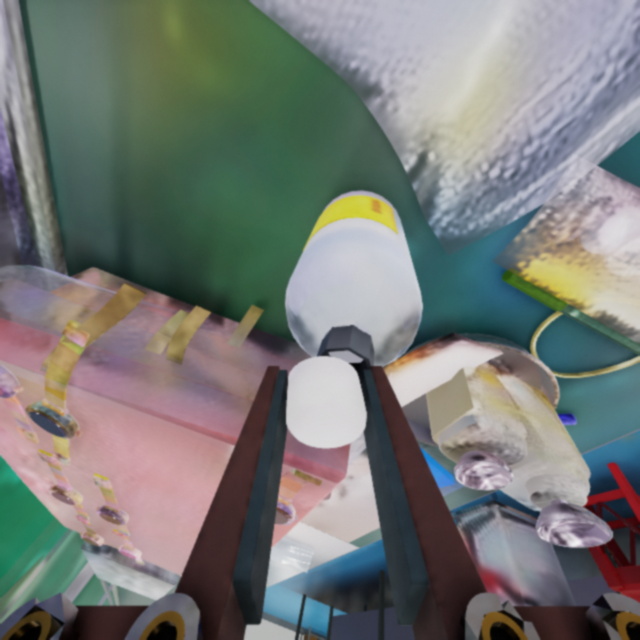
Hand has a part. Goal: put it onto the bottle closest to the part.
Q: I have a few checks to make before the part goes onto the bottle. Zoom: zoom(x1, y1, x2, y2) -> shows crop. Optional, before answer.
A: zoom(220, 300, 390, 470)
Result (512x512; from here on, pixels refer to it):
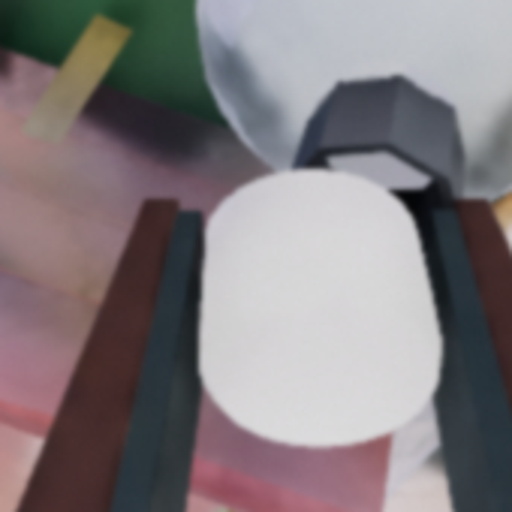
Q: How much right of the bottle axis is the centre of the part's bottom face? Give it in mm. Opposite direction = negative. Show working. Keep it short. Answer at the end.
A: Leading end at (310, 250), bottle at (371, 210)
Gap along the axis ≈ 5.7 mm
Pushed straight on, it lands at (319, 219)
Its miss has a component of 48.6 px left
Scale that way ≈ 7.51 px/mm
Offset = 48.6 / 7.51 = 6.5 mm
=> -6.5
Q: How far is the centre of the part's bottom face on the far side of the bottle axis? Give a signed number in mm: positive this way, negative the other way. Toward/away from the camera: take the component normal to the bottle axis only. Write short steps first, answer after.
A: Leading end at (310, 250), bottle at (371, 210)
Gap along the axis ≈ 5.7 mm
Pushed straight on, it lands at (319, 219)
Its miss has a component of 21.1 px away from the camera
Scale that way ≈ 5.33 px/mm
Offset = 21.1 / 5.33 = 4.0 mm
=> 4.0
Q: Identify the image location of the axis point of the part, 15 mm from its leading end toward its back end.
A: (313, 349)
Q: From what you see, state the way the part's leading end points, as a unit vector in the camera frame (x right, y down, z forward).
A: [-0.01, -0.56, 0.83]
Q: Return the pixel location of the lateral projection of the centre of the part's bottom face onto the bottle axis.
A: (364, 242)
